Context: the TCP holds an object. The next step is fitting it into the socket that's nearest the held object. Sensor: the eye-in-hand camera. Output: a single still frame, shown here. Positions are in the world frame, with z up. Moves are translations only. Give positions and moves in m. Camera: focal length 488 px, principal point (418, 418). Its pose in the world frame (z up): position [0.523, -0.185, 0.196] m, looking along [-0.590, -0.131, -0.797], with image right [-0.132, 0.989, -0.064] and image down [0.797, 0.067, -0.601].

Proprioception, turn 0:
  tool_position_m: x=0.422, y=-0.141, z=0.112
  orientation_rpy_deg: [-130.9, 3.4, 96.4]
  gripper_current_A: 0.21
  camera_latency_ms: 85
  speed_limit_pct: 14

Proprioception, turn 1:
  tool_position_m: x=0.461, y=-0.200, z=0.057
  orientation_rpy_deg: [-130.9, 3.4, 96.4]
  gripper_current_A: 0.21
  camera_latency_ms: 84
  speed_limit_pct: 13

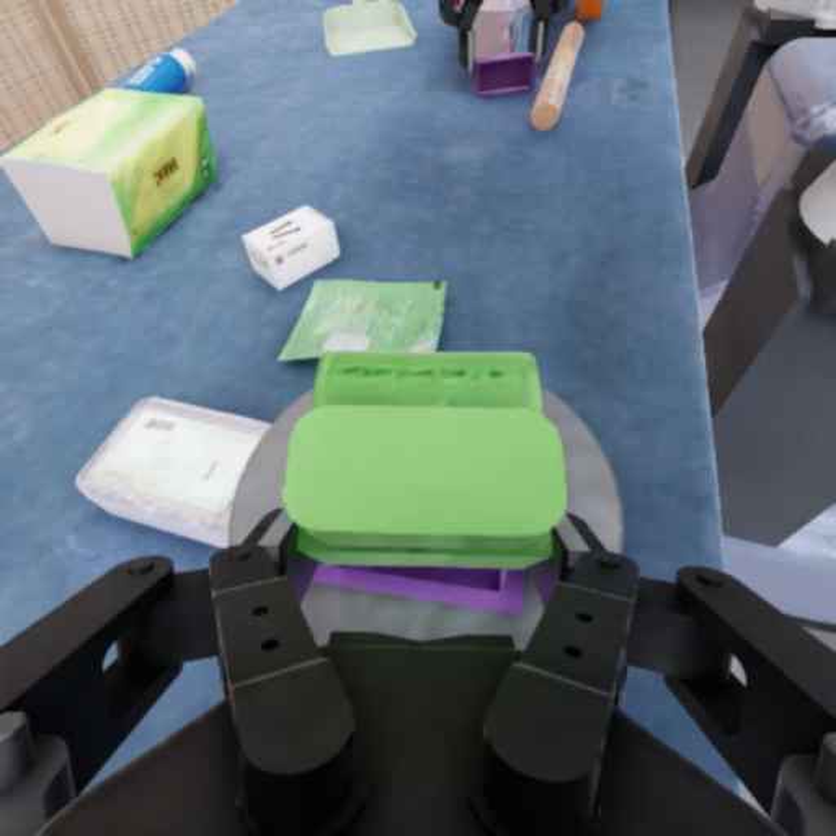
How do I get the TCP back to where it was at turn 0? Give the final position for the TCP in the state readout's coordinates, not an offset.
x=0.422, y=-0.141, z=0.112

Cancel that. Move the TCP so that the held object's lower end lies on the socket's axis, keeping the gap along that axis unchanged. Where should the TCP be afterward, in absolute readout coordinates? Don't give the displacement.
x=0.458, y=-0.203, z=0.057

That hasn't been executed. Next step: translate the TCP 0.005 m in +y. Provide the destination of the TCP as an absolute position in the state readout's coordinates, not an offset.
x=0.461, y=-0.195, z=0.057
